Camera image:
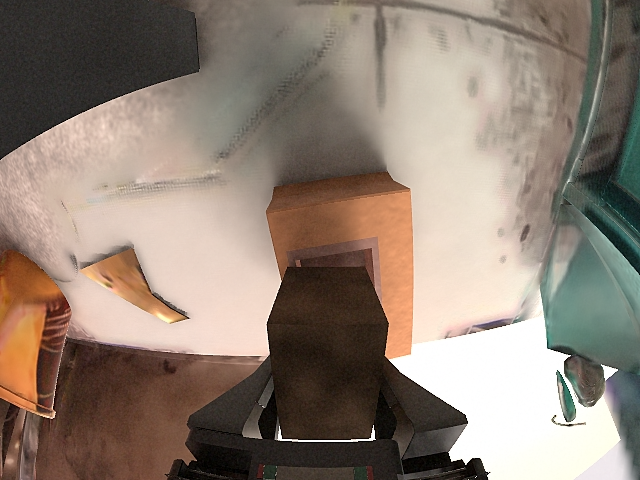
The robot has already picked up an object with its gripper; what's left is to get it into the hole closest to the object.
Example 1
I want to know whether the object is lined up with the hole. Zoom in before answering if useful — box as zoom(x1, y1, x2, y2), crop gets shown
zoom(200, 210, 460, 470)
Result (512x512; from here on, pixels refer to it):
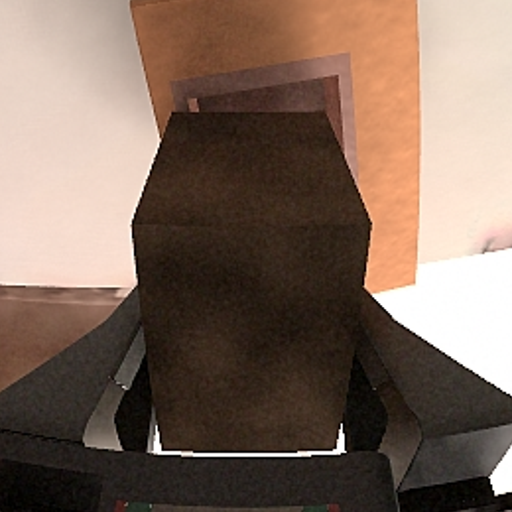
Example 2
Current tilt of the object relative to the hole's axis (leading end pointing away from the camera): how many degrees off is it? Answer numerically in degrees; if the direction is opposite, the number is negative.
+7
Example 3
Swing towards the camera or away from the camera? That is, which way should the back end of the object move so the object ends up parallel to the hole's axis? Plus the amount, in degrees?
Away, 7 degrees
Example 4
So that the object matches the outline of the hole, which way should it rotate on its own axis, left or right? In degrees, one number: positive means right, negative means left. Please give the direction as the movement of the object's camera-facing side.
-9
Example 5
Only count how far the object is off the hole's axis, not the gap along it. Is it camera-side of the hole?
No.
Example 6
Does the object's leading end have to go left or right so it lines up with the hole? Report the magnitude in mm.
Right, 12.2 mm
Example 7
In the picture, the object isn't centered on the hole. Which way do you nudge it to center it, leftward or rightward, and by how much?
Rightward, 12.2 mm
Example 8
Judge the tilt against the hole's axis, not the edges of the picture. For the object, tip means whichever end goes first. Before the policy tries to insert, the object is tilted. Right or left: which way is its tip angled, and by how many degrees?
Right, 3 degrees
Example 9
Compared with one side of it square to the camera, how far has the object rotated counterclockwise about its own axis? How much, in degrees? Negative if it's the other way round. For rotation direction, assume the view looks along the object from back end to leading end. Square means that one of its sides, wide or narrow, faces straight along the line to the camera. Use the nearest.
-1
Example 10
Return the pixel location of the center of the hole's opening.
[277, 187]
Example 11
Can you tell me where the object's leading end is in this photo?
[248, 218]
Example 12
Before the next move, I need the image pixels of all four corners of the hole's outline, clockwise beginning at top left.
[187, 99], [338, 74], [350, 256], [226, 277]
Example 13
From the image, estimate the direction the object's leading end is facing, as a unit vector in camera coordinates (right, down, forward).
[0.01, -0.24, 0.97]
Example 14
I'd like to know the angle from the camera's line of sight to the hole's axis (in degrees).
35 degrees
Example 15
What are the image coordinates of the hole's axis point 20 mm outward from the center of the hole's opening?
[285, 220]
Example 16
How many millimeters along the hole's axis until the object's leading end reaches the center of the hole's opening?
10.2 mm
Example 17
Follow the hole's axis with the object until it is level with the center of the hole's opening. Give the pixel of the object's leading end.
[246, 201]
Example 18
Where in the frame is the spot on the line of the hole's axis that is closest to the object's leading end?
[281, 203]
